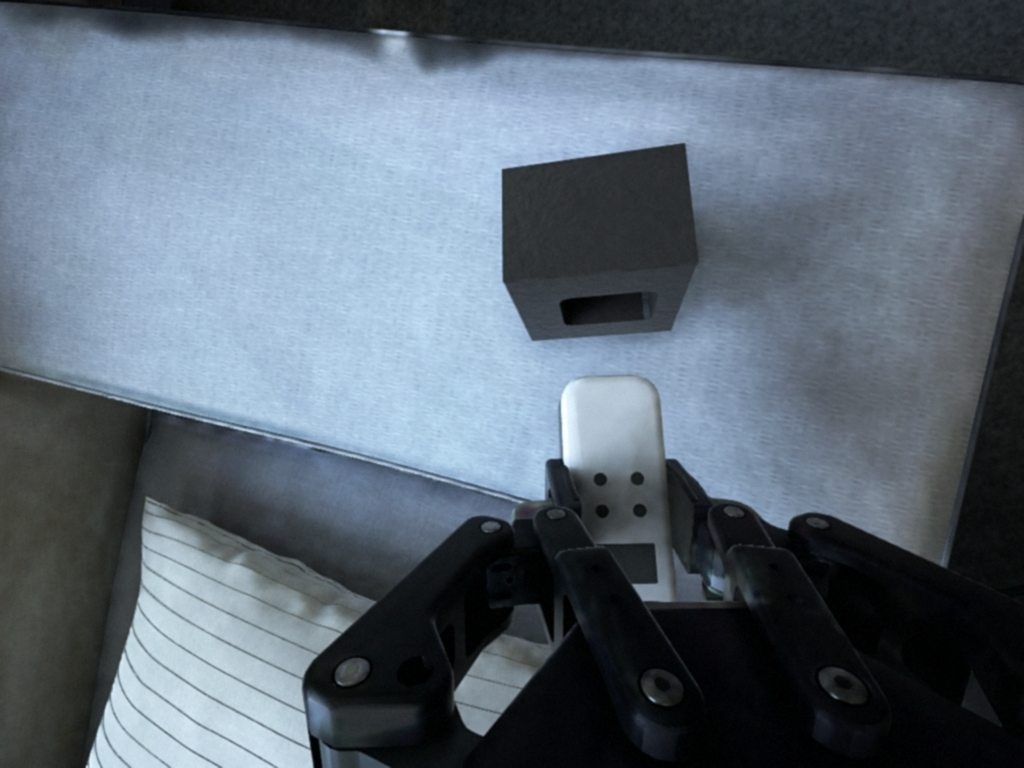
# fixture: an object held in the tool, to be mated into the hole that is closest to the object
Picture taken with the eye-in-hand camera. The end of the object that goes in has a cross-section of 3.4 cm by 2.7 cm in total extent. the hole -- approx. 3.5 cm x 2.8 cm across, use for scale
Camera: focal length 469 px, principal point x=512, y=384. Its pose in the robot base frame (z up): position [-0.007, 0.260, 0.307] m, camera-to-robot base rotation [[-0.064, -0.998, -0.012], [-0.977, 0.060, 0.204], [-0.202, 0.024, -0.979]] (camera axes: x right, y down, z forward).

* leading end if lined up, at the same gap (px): x=612, y=380
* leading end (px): x=604, y=381
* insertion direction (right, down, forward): [-0.01, -0.97, 0.23]

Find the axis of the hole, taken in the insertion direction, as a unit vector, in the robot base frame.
[0.97, 0.00, -0.25]

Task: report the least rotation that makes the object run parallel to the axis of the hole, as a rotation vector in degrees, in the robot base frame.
[0, 1, 0]
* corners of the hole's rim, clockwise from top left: x=558, y=299, x=659, y=290, x=652, y=319, x=564, y=326

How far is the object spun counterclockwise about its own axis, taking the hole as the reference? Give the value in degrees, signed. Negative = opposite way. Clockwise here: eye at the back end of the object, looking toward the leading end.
-10

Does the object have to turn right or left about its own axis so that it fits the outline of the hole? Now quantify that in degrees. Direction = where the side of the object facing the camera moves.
10° left

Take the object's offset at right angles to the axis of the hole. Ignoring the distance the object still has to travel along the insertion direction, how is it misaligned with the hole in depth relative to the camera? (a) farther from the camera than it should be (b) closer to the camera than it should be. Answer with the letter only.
a
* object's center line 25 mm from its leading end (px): x=608, y=449

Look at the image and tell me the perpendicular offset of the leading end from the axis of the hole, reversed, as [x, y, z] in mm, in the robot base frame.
[0.4, -2.9, 1.5]
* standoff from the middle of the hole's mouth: 27 mm
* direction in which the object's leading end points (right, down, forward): [-0.02, -0.98, 0.22]
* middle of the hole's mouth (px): x=607, y=309
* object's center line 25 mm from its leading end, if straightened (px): x=608, y=449

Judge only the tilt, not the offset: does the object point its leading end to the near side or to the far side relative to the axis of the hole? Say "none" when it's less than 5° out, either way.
none
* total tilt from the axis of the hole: 1°
